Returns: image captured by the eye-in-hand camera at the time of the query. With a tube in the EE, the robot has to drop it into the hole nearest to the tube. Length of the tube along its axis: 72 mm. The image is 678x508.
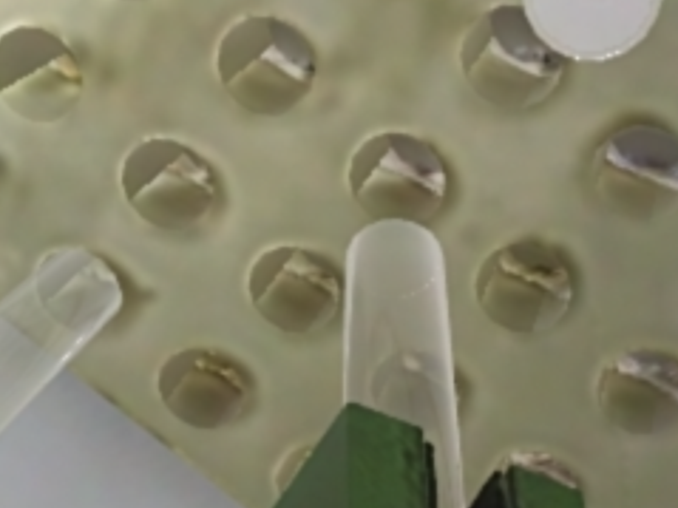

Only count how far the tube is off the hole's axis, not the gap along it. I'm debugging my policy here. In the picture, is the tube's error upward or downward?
Downward
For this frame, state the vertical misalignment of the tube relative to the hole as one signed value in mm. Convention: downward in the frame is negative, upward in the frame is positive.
-4.1 mm
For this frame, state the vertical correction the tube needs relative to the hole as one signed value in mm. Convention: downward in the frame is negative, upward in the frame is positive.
+4.1 mm
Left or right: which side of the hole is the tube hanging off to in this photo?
right
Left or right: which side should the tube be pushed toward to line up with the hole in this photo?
left
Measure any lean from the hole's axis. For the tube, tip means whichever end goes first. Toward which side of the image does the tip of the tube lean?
Left
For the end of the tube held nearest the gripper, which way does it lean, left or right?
right
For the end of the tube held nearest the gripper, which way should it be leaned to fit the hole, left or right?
left
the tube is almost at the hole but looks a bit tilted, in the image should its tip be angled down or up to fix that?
its tip should be angled down.
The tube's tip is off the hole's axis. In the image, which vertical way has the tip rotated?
Up
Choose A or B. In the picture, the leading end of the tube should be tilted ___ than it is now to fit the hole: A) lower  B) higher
A
